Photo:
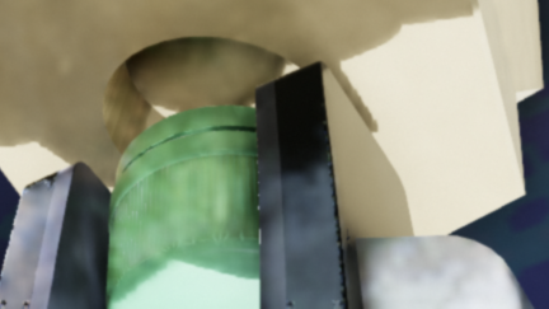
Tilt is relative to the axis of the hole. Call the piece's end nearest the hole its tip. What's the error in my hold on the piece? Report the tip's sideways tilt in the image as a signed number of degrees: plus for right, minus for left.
-10°
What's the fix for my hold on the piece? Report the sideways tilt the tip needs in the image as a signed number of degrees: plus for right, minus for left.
10°
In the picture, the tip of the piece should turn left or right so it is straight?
right
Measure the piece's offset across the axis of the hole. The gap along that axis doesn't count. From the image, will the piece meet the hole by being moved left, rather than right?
Yes
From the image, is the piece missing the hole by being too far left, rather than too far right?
No
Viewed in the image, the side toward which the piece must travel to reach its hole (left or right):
Left
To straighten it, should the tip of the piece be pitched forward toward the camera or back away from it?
The tip should be pitched forward toward the camera.
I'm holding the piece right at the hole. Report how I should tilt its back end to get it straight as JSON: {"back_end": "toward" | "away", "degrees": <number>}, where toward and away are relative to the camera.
{"back_end": "away", "degrees": 2}
